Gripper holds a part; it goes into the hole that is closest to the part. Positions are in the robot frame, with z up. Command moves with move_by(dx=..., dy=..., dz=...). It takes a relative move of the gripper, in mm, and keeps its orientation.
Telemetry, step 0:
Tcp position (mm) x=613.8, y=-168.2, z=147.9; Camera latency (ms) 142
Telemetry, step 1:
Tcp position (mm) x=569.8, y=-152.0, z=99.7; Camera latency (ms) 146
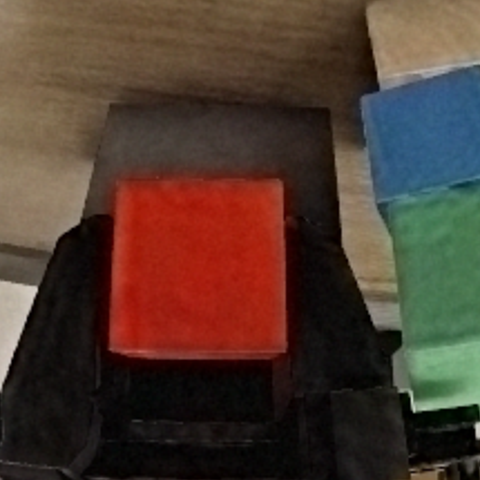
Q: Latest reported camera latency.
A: 146 ms
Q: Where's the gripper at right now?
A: x=569.8, y=-152.0, z=99.7
